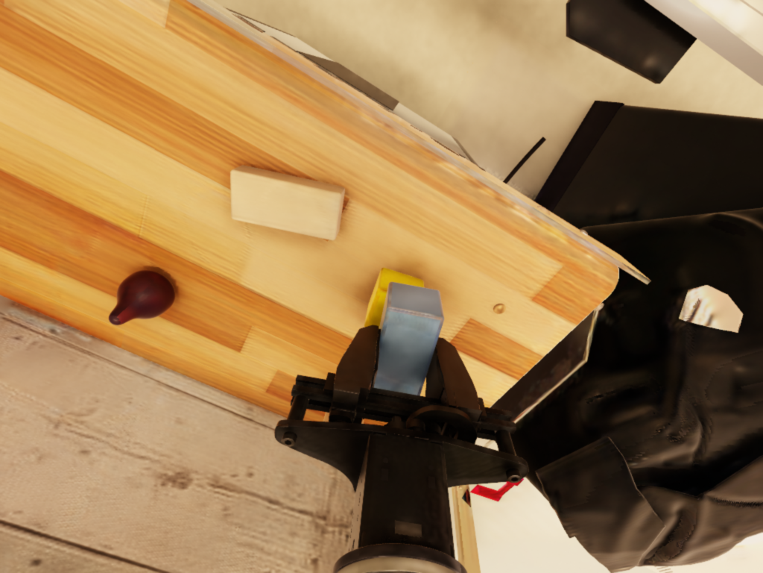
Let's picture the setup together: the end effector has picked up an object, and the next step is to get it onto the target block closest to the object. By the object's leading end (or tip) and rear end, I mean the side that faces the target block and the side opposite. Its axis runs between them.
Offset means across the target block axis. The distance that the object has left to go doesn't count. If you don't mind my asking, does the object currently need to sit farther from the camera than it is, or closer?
closer
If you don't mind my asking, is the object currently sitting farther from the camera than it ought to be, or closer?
farther
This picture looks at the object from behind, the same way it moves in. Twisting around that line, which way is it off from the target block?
Counterclockwise.
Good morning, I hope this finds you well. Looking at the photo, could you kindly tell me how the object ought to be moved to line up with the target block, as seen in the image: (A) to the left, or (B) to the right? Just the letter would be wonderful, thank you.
A
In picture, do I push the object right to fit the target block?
No
